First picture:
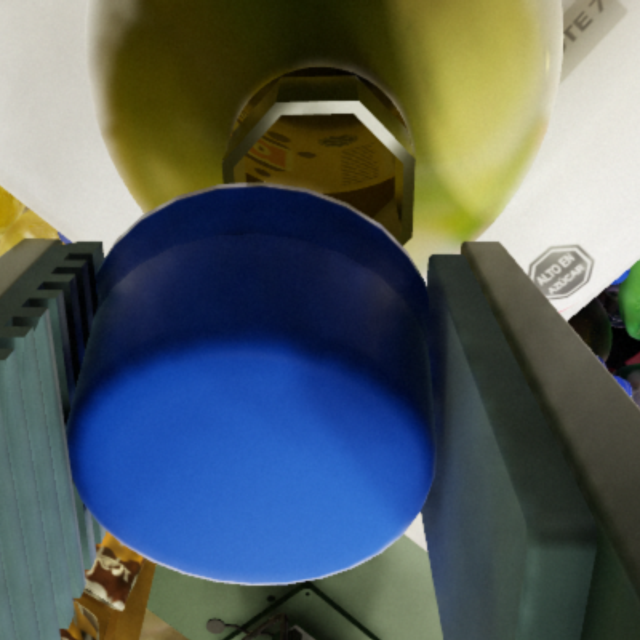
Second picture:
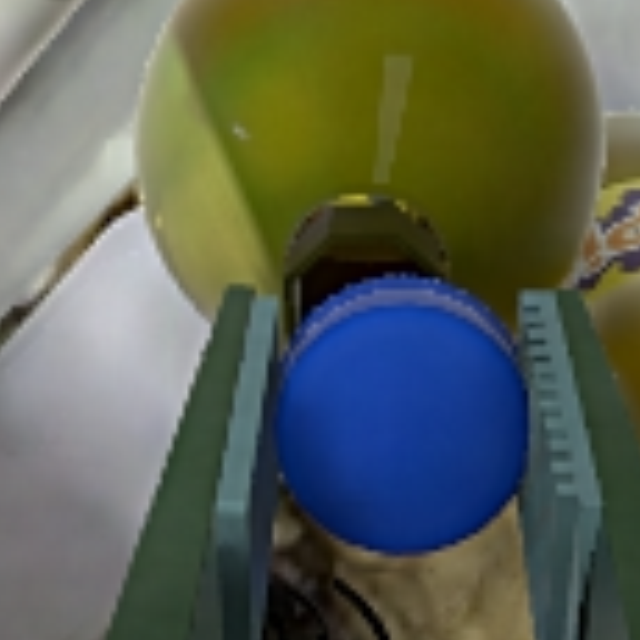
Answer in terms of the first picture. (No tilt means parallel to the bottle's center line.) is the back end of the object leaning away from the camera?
yes

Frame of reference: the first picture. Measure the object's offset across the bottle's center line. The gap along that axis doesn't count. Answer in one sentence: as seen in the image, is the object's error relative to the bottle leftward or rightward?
Its error is leftward.

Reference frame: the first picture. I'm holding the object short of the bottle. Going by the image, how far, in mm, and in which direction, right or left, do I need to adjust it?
5 mm, right

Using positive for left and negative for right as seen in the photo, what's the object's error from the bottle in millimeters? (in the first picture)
+5 mm

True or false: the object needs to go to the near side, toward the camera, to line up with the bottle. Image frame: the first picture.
True

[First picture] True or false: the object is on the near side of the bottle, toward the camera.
False

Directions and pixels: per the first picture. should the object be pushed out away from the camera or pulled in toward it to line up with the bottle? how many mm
pulled in toward the camera, 2 mm
